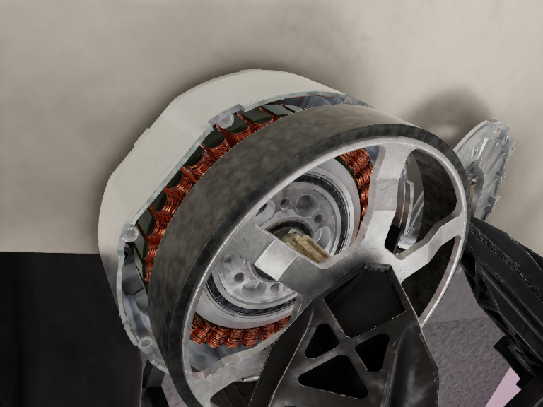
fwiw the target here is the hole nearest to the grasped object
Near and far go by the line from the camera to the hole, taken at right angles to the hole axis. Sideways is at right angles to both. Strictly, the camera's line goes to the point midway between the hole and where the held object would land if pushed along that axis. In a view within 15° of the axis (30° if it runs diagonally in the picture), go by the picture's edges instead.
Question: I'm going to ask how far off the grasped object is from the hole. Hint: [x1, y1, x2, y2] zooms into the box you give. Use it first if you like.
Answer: [210, 150, 360, 300]
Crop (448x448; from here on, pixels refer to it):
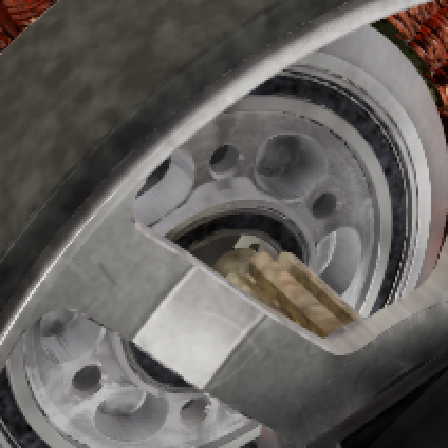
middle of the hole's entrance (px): (219, 302)
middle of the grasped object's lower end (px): (233, 275)
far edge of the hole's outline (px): (256, 339)
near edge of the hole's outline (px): (179, 262)
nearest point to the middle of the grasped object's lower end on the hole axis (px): (229, 313)
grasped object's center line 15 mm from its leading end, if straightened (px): (321, 362)
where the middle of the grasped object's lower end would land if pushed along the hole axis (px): (223, 264)
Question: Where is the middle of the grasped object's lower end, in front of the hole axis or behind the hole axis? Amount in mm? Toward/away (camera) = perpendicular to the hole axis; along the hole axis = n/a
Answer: 3.4 mm in front
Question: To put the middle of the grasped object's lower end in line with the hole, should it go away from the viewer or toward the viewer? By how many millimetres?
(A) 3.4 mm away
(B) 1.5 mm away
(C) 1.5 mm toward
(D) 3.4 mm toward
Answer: A
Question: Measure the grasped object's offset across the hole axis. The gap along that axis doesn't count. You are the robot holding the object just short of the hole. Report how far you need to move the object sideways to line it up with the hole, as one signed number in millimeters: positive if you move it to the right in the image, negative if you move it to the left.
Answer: -2.8 mm
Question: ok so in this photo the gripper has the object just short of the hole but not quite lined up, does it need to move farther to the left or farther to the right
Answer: farther to the left
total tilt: 1°
